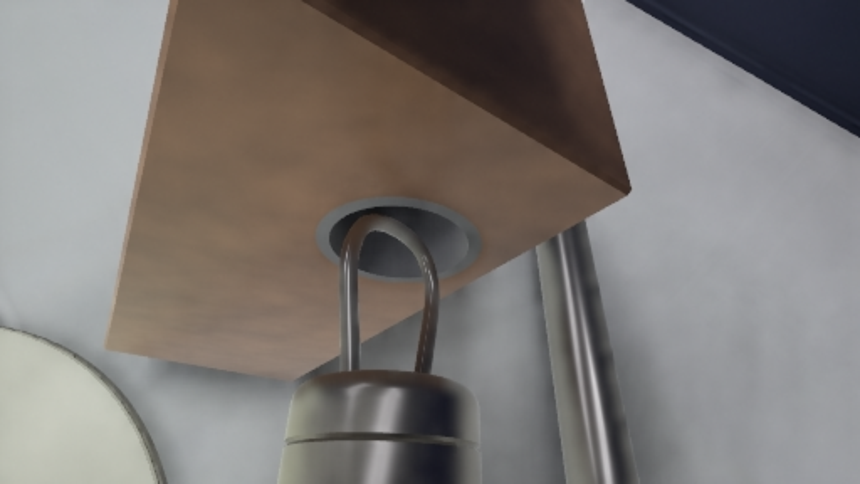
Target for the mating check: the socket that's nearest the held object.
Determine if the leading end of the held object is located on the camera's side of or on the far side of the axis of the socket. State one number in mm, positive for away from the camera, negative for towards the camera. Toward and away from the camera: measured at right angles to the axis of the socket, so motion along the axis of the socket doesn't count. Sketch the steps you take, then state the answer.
Leading end at (397, 223), socket at (399, 246)
Gap along the axis ≈ 2.1 mm
Pushed straight in, it lands at (399, 206)
Its miss has a component of 40.2 px towards the camera
Scale that way ≈ 4.81 px/mm
Offset = 40.2 / 4.81 = 8.4 mm
So: -8.4

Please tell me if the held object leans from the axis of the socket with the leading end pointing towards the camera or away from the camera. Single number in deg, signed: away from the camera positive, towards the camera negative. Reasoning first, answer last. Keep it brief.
Leading end at (397, 223)
20 mm back along its center line: (384, 433)
If it were straight, that would be at (381, 432)
The difference has a component of 0.8 px away from the camera
At about 1.88 px/mm, that's 0.8 / 1.88 = 0.4 mm
Its back end leans asin(0.4 / 20) = 1° that way, so its leading end points towards the camera
So: -1
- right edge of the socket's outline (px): (467, 251)
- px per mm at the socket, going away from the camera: 4.2
